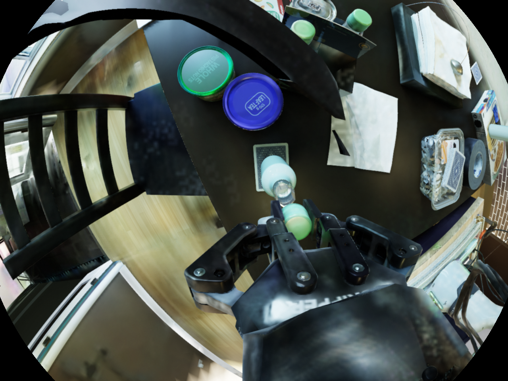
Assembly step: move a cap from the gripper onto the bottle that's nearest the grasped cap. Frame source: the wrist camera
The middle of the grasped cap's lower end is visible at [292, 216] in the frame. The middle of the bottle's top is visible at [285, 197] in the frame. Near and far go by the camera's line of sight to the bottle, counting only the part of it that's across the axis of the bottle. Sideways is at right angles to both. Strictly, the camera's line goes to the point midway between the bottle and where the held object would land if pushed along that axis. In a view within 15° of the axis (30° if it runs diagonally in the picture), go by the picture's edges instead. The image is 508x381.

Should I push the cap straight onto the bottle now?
Not yet. Move the cap 6.2 mm toward the viewer. Then push it straight on.
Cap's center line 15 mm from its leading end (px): [296, 225]
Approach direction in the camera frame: [0.02, -0.30, 0.95]
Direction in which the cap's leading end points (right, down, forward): [0.02, -0.32, 0.95]

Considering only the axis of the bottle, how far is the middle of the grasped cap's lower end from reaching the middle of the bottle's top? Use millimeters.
Can't tell exactly at this size: about 27 to 47 mm. A closer look would help.
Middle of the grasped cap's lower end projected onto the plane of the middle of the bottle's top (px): [287, 203]
